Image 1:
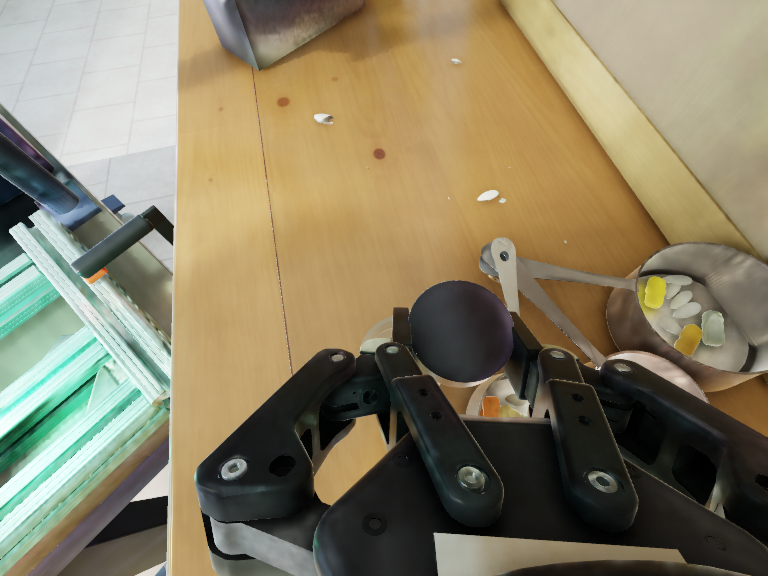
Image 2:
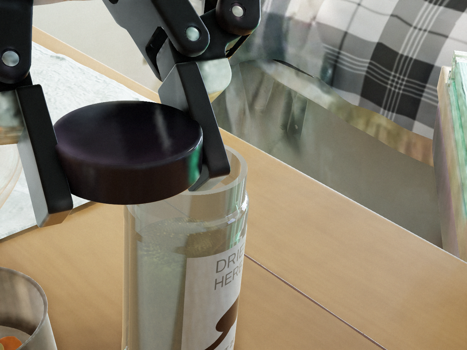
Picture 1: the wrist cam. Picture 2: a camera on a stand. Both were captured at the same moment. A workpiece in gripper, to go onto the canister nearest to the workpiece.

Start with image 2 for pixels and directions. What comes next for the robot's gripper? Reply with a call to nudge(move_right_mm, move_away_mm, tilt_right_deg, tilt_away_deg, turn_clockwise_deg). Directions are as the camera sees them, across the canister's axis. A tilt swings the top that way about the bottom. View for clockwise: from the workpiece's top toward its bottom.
nudge(18.7, 16.1, 2, -1, 0)

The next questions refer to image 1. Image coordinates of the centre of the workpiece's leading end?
(456, 336)

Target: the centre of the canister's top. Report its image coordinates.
(401, 355)

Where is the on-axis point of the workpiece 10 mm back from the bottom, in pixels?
(460, 329)

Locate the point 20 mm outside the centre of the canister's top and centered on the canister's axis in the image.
(402, 341)

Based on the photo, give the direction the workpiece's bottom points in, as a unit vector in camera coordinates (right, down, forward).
[0.01, 0.42, 0.91]

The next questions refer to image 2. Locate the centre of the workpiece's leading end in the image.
(128, 166)

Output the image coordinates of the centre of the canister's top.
(188, 163)

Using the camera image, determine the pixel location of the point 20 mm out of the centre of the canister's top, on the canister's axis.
(192, 107)

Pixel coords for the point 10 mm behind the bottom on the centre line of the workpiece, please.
(127, 136)

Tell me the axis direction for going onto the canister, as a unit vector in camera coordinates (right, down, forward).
[-0.08, 0.86, 0.50]

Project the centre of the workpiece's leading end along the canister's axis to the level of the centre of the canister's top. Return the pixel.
(127, 187)

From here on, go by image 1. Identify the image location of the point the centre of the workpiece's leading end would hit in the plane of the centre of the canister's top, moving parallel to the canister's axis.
(453, 341)
